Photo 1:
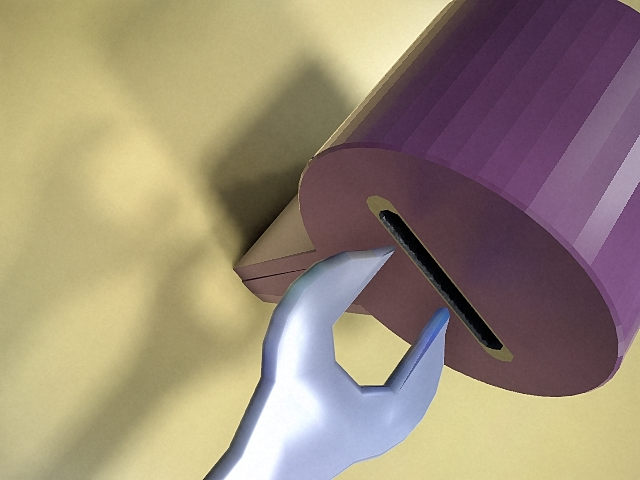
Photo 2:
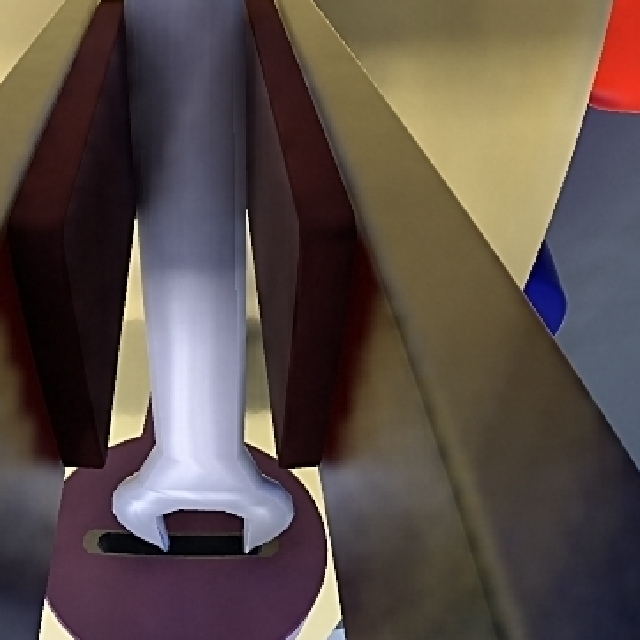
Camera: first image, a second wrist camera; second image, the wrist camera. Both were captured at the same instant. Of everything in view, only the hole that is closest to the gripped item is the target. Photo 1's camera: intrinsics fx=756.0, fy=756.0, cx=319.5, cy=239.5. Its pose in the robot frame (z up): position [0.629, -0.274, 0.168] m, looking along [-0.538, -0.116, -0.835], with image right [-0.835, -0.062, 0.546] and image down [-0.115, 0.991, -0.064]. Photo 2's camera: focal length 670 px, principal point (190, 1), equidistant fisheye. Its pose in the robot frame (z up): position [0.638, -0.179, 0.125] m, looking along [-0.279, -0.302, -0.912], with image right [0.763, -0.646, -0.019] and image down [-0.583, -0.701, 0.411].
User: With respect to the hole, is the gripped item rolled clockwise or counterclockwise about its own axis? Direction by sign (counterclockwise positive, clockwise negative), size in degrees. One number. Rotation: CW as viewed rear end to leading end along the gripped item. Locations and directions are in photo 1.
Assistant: -2.6

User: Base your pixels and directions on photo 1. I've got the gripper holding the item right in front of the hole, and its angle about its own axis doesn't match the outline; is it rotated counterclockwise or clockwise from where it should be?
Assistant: It's rotated 2.6° clockwise from where it should be.

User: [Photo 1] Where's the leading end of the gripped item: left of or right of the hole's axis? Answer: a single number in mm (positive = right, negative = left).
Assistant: -3.3

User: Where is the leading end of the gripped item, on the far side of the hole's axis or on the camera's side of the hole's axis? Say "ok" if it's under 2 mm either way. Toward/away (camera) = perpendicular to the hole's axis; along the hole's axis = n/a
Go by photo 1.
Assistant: camera's side

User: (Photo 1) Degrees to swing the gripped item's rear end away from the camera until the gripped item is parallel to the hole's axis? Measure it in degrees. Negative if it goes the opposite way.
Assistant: -5.3

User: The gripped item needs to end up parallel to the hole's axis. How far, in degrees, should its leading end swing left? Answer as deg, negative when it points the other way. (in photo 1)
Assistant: +3.4

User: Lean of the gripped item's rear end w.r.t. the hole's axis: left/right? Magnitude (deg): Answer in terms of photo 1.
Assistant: left, 3.4 deg
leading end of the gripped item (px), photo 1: (420, 277)
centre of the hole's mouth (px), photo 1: (442, 283)
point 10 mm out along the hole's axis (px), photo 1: (410, 329)
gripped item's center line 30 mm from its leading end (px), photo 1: (298, 429)
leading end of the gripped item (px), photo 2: (205, 547)
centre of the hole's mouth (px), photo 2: (180, 545)
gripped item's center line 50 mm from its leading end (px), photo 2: (200, 403)
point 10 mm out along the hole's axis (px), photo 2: (177, 529)
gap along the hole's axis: 3.5 mm
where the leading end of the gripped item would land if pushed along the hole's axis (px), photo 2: (205, 552)
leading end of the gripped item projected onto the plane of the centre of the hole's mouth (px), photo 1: (432, 261)

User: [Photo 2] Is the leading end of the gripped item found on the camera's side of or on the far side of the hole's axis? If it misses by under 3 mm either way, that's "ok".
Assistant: ok

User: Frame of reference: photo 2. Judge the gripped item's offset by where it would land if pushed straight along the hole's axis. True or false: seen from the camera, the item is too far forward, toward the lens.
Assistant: True
